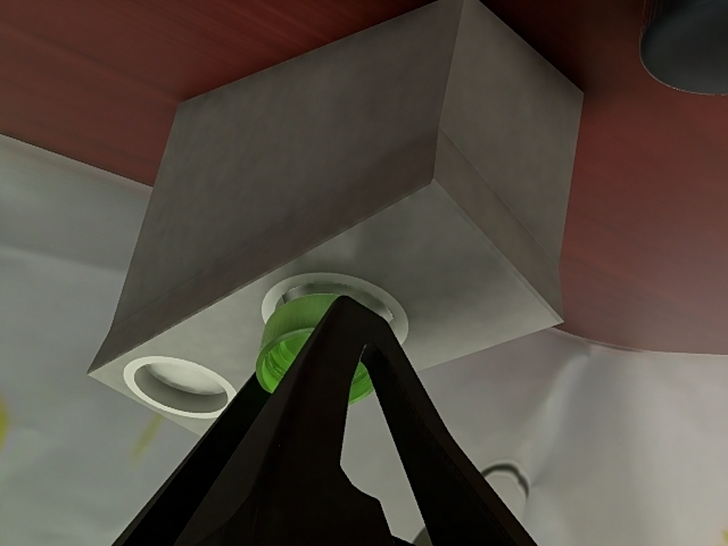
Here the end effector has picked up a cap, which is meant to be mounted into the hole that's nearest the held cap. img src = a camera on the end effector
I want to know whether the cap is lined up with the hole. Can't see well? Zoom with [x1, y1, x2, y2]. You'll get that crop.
[200, 220, 450, 470]
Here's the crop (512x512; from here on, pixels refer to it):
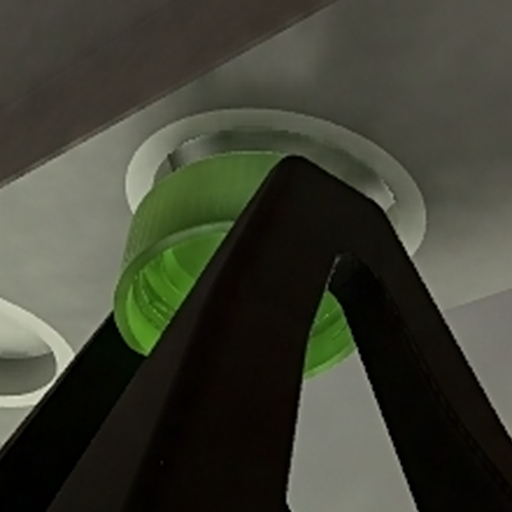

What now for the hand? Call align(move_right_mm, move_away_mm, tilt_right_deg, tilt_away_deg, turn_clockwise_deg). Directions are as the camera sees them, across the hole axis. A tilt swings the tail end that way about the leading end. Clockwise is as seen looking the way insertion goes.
align(2.2, -0.2, -8, 9, 0)
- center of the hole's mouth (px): (274, 209)
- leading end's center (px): (250, 232)
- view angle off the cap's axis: 47°
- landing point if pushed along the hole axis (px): (256, 207)
